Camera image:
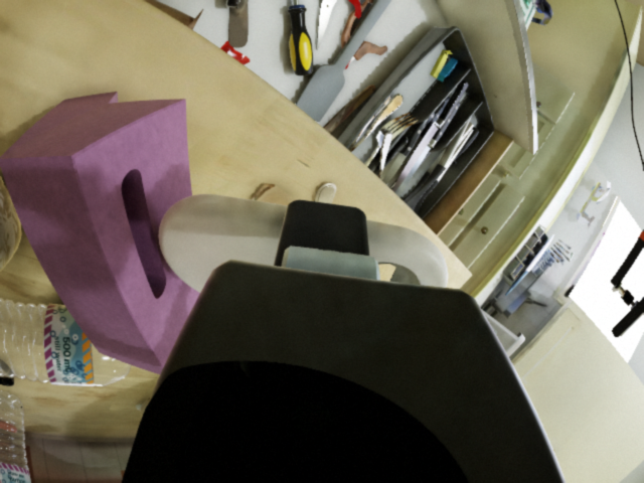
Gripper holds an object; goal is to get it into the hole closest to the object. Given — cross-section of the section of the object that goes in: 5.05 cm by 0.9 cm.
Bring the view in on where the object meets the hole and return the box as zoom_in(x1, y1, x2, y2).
zoom_in(40, 90, 280, 330)
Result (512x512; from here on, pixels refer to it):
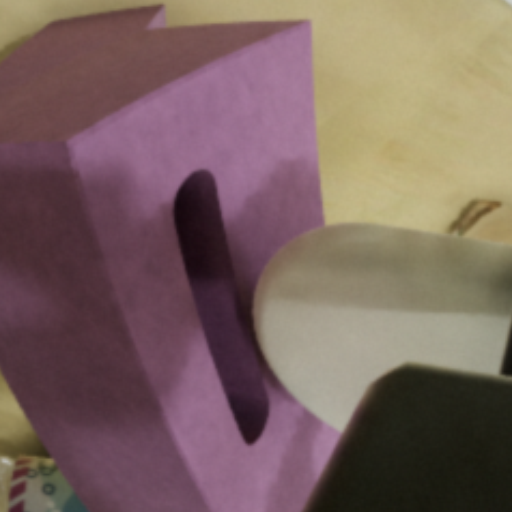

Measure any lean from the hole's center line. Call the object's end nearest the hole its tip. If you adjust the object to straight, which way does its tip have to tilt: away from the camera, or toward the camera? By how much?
Toward the camera, 2.0 degrees

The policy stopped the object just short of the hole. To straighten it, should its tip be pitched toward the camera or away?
Its tip should be pitched toward the camera.

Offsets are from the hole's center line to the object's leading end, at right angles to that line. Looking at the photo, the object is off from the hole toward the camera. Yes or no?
No

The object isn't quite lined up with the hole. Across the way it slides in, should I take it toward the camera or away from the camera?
toward

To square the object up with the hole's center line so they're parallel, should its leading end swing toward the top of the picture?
No

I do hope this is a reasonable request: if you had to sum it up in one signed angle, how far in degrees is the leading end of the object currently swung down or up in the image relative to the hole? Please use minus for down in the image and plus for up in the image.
+2.8°

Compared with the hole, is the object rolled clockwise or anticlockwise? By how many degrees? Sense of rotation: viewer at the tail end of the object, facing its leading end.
Anticlockwise, 6.0°

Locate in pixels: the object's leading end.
(261, 329)

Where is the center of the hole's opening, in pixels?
(225, 324)

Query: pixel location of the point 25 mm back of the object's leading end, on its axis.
(388, 357)

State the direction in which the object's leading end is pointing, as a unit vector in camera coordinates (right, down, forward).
[-0.98, -0.18, 0.00]

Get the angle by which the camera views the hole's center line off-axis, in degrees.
57.2°

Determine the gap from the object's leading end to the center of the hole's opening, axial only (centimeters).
0.17 cm

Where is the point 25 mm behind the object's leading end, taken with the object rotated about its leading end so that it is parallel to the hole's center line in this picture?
(391, 350)

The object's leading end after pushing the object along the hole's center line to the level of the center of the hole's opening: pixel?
(253, 328)

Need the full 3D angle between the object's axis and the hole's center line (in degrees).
3.4°
